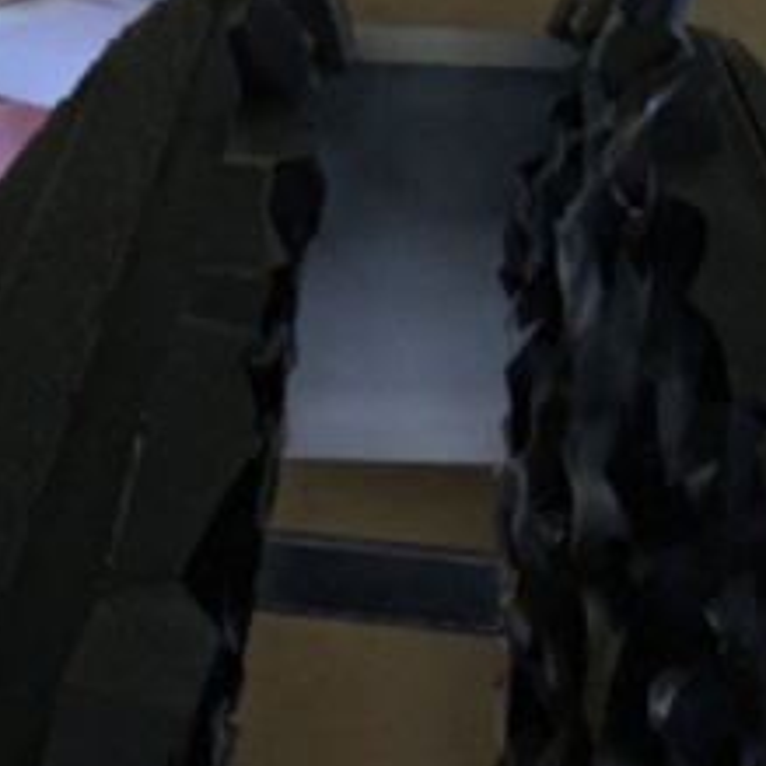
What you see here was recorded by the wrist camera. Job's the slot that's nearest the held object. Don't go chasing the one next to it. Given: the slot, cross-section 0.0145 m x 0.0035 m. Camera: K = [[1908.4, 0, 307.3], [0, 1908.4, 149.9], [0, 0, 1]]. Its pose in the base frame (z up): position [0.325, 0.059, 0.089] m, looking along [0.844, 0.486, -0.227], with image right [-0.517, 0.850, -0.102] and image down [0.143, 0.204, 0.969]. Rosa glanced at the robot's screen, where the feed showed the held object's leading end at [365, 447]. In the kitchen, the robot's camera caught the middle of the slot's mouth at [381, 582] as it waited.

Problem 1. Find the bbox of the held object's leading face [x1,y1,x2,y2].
[225, 428, 504, 465]

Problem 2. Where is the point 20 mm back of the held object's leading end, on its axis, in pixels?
[414, 224]

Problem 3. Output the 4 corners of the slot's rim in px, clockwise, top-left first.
[245, 533], [524, 562], [519, 632], [238, 602]

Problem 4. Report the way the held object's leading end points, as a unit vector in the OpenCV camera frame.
[-0.06, 0.53, 0.85]

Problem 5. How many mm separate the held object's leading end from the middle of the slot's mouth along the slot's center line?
Can't tell exactly from nearly end-on: roughly 8 to 19 mm. A side view would settle it.

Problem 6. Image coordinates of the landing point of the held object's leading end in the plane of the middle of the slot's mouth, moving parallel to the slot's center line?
[357, 469]

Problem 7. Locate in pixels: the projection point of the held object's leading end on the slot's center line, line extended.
[394, 579]

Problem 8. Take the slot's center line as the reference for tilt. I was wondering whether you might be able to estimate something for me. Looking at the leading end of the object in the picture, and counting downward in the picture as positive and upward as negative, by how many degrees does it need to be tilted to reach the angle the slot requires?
-19°

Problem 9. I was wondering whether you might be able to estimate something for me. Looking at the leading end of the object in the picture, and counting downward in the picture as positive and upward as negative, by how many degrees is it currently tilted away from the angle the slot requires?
+19°

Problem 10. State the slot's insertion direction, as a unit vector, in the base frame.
[0.85, 0.52, 0.00]

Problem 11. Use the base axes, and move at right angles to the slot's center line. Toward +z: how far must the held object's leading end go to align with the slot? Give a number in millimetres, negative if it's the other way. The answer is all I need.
6

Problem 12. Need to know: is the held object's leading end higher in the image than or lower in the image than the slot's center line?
Higher

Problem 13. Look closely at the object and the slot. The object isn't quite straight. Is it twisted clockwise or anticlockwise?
anticlockwise

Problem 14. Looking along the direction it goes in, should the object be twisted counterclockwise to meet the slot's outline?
No.

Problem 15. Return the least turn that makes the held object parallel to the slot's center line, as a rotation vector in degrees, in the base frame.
[-10, 16, 2]

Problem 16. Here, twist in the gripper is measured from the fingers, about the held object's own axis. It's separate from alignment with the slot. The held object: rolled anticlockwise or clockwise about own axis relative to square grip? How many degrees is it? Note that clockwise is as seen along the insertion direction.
6° anticlockwise
